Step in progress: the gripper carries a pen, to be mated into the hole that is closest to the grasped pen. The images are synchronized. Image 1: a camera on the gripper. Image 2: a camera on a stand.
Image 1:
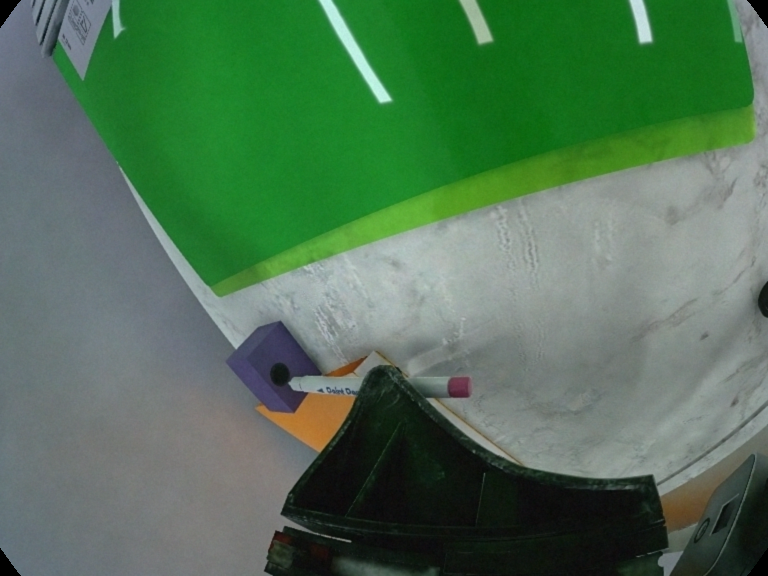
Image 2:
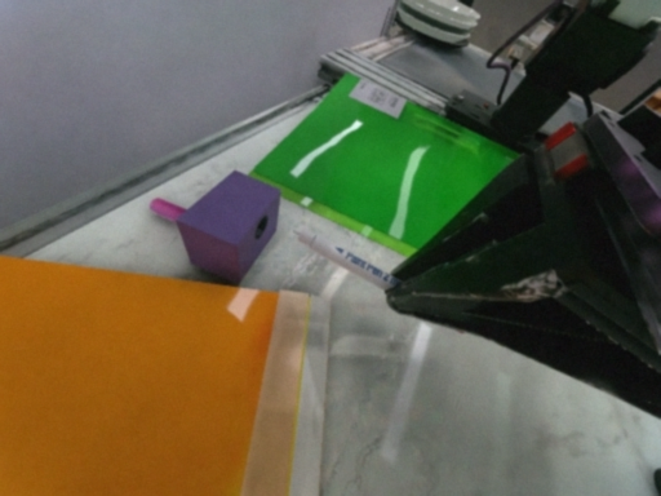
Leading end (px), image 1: [289, 383]
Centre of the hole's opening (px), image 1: [280, 374]
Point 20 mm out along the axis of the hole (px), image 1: [298, 373]
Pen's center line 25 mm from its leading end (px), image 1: [319, 385]
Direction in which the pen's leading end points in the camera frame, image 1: [-0.85, 0.14, 0.51]
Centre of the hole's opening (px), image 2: [261, 227]
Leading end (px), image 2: [293, 229]
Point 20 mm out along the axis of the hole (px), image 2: [292, 240]
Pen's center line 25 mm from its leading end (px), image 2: [331, 251]
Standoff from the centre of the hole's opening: 18.8 mm
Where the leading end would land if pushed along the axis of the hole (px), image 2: [262, 216]
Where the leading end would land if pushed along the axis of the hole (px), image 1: [272, 383]

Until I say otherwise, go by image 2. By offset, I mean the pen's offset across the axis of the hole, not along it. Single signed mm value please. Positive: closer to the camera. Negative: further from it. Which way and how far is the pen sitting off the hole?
6.4

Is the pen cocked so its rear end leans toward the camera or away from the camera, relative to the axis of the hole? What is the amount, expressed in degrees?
Toward, 4°

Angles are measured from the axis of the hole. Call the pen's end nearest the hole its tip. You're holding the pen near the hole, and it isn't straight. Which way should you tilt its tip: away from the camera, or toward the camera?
toward

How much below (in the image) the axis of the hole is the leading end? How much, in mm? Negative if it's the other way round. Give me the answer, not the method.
-5.8
